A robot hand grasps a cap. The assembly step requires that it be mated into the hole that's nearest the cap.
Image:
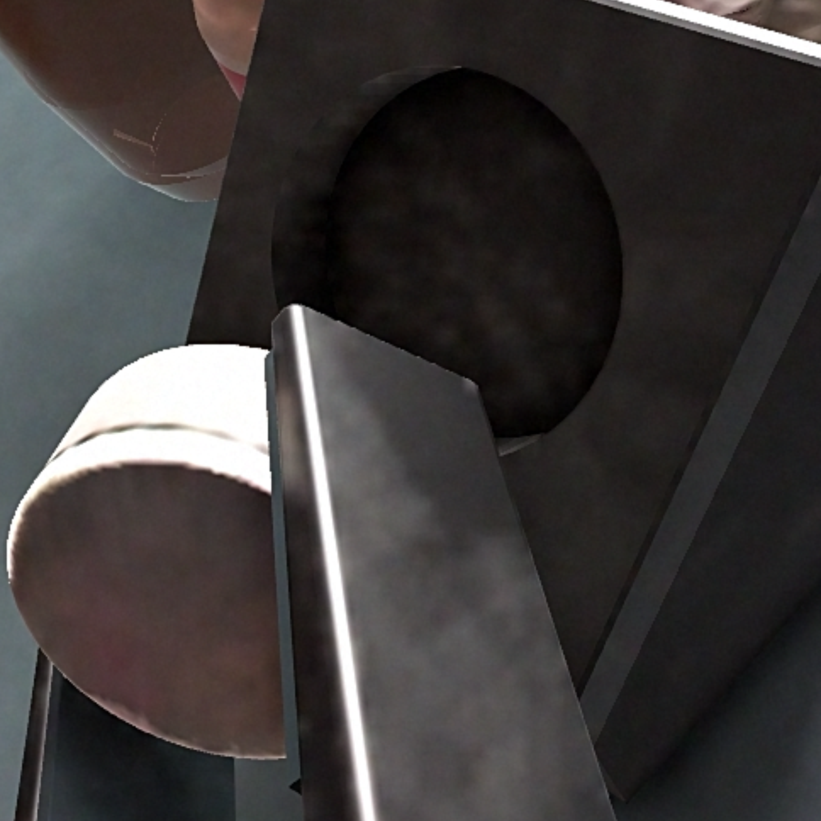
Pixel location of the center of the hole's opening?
(427, 269)
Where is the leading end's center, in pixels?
(248, 497)
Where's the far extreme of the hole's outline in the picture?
(284, 328)
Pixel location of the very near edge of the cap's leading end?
(404, 430)
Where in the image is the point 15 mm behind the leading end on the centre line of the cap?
(208, 592)
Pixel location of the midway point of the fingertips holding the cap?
(241, 504)
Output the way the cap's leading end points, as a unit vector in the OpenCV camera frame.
[0.29, -0.53, 0.80]
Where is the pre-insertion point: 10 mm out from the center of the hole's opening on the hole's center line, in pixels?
(377, 282)
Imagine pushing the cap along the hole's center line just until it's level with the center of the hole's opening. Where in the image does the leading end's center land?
(344, 455)
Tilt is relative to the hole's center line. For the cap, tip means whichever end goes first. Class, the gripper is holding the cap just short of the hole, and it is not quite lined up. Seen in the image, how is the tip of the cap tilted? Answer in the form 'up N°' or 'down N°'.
up 27°
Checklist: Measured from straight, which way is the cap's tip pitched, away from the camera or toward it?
The tip is pitched 13° away from the camera.
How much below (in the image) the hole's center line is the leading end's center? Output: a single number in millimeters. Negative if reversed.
17
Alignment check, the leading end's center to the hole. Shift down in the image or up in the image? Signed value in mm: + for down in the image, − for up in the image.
-17
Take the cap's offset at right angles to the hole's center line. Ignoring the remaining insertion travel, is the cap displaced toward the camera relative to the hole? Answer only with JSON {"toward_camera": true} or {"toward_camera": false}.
{"toward_camera": false}
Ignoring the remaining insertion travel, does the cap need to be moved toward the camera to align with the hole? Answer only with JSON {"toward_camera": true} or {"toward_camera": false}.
{"toward_camera": true}
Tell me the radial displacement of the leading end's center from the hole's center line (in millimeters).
26 mm
